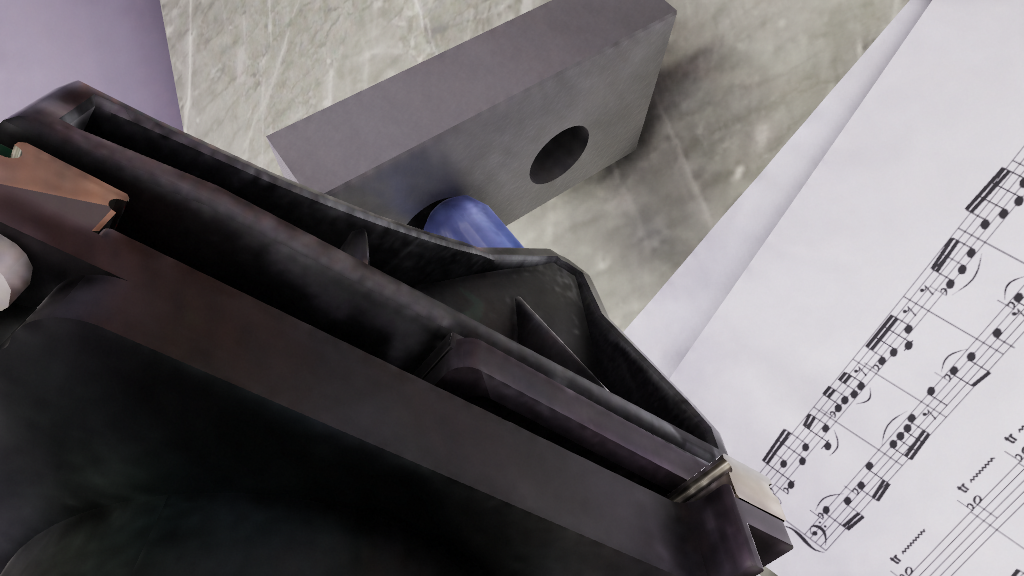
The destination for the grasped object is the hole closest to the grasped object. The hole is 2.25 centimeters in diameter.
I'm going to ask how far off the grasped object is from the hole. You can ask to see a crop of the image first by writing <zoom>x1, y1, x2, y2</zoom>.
<zoom>360, 140, 530, 310</zoom>
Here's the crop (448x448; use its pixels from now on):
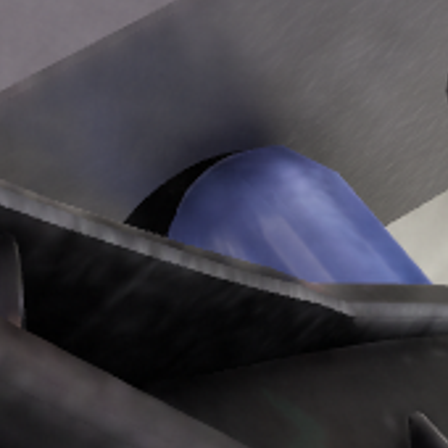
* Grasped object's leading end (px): [219, 187]
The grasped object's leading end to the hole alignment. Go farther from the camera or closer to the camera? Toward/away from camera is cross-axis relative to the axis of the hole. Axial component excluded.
Farther
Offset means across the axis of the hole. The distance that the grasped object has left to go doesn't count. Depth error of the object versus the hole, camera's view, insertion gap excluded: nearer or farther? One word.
nearer
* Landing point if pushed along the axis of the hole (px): [216, 184]
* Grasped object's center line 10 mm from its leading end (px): [276, 256]
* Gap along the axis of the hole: 0.6 mm
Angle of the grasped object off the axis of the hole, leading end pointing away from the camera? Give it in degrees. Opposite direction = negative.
-5.1
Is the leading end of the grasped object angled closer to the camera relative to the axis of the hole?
Yes
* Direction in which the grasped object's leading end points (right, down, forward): [-0.62, -0.74, 0.28]
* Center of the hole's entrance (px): [194, 230]
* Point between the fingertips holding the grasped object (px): [382, 390]
